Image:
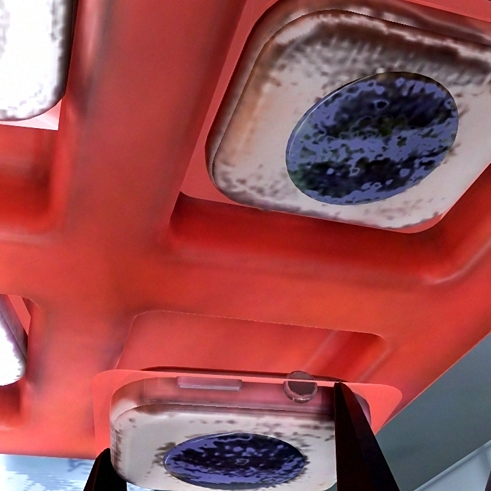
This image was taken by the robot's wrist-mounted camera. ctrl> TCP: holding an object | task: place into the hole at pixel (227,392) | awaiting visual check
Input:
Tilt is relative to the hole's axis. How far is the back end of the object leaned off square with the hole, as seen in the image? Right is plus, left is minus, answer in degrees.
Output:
-4°
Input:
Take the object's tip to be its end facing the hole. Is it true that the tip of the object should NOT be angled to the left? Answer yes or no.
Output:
no
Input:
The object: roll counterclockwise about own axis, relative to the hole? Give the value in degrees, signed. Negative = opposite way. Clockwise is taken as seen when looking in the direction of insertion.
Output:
+11
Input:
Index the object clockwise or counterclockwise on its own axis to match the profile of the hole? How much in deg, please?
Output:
Clockwise, 11°
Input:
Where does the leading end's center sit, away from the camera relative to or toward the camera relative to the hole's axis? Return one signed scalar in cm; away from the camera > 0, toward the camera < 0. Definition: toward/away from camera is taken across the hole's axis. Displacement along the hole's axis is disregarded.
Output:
-2.82
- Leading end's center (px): (231, 415)
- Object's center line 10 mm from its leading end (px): (232, 464)
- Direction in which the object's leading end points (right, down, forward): [0.04, -0.84, 0.55]
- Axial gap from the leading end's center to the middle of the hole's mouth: 2.04 cm
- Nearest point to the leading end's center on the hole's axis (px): (235, 471)
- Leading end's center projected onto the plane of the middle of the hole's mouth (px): (222, 327)
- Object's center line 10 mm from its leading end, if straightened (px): (236, 464)
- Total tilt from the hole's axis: 4°
